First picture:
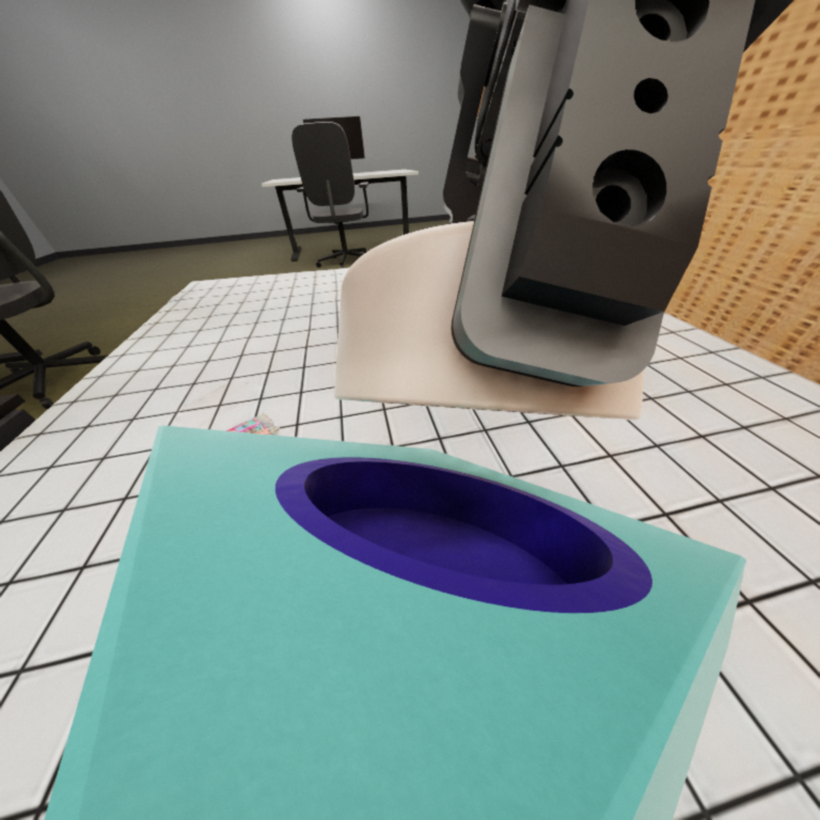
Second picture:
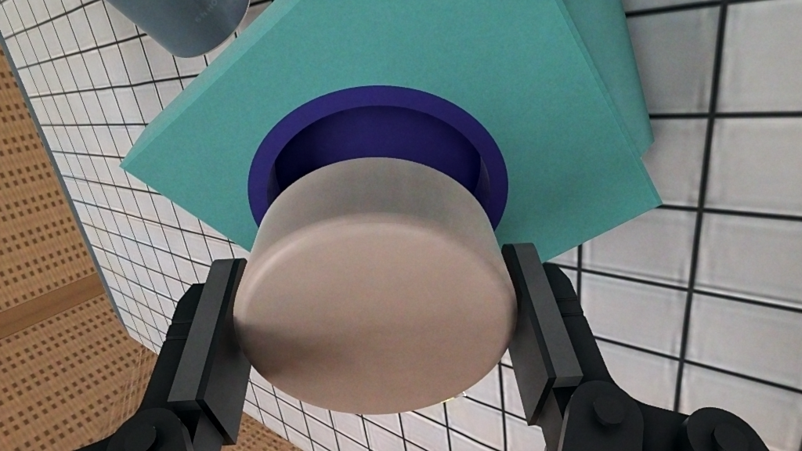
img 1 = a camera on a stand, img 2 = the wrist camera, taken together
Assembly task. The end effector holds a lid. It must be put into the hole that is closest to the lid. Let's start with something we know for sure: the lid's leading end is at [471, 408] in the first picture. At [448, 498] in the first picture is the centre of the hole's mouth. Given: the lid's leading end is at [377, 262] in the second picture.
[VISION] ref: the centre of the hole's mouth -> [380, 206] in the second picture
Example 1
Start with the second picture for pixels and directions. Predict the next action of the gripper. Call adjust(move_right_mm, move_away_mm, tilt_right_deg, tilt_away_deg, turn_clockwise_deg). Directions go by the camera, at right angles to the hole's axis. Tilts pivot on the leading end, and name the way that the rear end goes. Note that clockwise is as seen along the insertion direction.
adjust(1.3, -1.1, 0, 7, 0)
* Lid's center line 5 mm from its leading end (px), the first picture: [473, 388]
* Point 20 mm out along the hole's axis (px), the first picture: [464, 417]
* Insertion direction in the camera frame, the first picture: [-0.19, 0.98, 0.01]
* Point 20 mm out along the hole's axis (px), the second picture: [381, 253]
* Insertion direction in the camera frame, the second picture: [-0.05, -0.68, 0.73]
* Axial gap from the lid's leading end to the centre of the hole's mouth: 22.4 mm
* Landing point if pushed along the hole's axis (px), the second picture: [376, 208]
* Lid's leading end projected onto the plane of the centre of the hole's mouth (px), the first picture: [453, 500]
